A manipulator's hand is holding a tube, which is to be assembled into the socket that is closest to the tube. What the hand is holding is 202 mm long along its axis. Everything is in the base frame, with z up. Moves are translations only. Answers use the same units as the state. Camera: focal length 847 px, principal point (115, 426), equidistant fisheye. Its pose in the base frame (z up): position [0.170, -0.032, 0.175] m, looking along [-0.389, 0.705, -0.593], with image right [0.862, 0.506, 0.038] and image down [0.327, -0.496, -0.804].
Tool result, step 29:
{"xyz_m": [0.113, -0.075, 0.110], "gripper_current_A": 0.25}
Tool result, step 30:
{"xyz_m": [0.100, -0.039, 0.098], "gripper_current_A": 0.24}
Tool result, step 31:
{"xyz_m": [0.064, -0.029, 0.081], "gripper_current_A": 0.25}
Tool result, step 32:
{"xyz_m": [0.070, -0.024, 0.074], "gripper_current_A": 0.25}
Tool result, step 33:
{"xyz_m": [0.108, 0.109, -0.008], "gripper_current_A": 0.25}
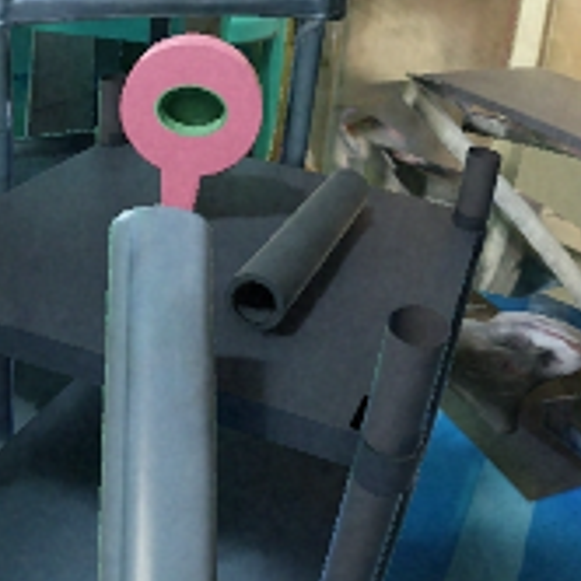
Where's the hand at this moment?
[0.108, 0.109, -0.008]
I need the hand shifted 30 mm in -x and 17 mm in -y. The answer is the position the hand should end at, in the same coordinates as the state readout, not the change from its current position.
[0.078, 0.092, -0.008]
